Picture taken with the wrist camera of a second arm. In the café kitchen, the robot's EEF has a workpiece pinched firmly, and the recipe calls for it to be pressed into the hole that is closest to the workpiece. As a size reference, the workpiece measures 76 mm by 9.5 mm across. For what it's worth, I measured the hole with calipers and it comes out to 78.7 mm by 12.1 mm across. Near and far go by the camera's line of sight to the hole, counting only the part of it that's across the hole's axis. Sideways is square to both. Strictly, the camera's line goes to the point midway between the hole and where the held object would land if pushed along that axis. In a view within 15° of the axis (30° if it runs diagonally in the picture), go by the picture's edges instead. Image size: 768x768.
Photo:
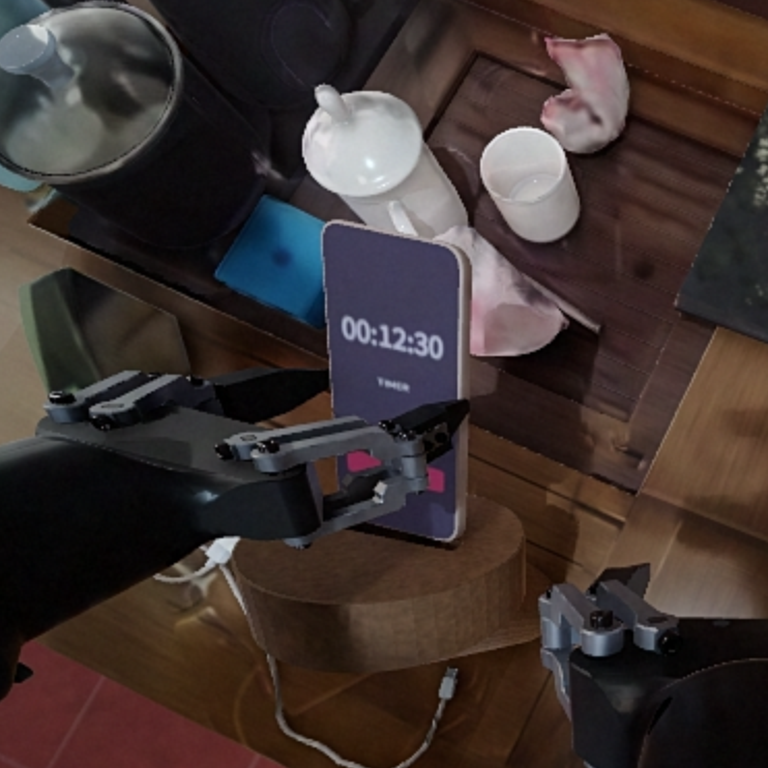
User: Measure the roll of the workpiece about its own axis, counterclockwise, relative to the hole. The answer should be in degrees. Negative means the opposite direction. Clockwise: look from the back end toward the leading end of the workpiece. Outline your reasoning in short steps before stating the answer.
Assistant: Across its leading end, its midline runs from (353, 518) to (452, 541)
Matched to the hole, that would run from (352, 518) to (453, 541)
So it's rolled about 1° clockwise
So: -1
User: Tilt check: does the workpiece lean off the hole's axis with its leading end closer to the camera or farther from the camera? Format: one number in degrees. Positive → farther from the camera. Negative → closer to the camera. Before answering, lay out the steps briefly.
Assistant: If it were straight, the workpiece would be seen about 64° from end-on
It's seen about 67° from end-on
Its back end leans 67 - 64 = 3° farther from the camera, so its leading end points closer to the camera
So: -3
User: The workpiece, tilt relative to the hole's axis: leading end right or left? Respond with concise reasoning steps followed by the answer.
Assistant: Leading end at (402, 529)
50 mm back along its center line: (401, 449)
If it were straight, that would be at (393, 450)
The difference has a component of 8.1 px right
At about 2.1 px/mm, that's 8.1 / 2.1 = 3.9 mm
Its back end leans asin(3.9 / 50) = 4° that way, so its leading end points left
So: Left
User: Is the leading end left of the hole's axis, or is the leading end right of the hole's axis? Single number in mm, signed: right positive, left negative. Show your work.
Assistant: Leading end at (402, 529), hole at (396, 533)
Gap along the axis ≈ 0.7 mm
Pushed straight in, it lands at (403, 530)
Its miss has a component of 6.9 px right
Scale that way ≈ 1.98 px/mm
Offset = 6.9 / 1.98 = 3.5 mm
So: +3.5
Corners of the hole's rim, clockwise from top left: (325, 524), (341, 516), (465, 542), (453, 551)
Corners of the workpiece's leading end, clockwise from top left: (347, 520), (359, 516), (457, 539), (448, 544)
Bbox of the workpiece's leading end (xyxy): [347, 516, 457, 544]
